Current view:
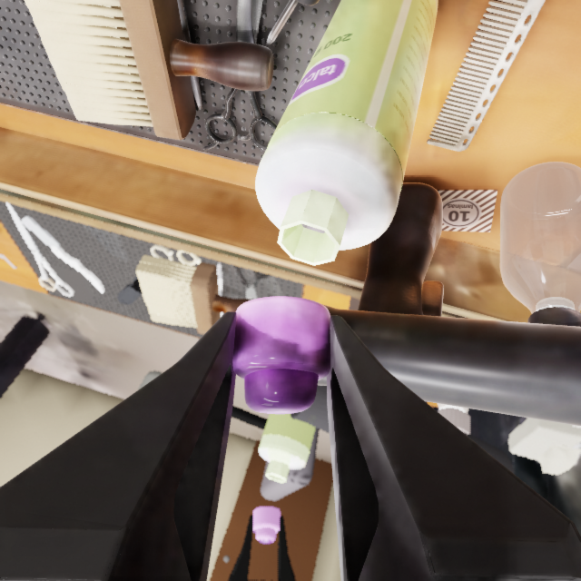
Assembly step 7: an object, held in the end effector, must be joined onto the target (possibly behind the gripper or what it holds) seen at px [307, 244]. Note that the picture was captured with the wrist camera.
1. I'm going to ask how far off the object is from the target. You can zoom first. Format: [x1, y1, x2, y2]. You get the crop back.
[120, 140, 460, 480]
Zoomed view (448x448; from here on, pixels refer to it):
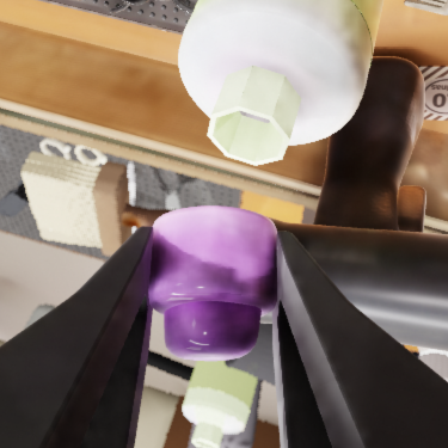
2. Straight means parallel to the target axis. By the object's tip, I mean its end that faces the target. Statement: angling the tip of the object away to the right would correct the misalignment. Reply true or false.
true
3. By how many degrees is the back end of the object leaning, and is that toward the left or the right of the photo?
17°, toward the right.
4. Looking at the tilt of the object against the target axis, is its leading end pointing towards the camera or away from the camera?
towards
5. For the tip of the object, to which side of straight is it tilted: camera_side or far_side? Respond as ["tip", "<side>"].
["tip", "camera_side"]
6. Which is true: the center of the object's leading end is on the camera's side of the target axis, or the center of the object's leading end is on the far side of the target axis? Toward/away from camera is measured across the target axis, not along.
camera's side
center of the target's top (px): (247, 137)
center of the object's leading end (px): (214, 227)
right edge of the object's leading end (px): (275, 231)
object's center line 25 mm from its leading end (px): (212, 343)
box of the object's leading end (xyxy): [151, 203, 276, 246]
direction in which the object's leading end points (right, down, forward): [0.01, -0.92, 0.39]
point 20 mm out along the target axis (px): (225, 199)
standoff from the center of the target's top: 30.8 mm
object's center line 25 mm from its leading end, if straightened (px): (177, 331)
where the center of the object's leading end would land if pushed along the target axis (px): (249, 126)
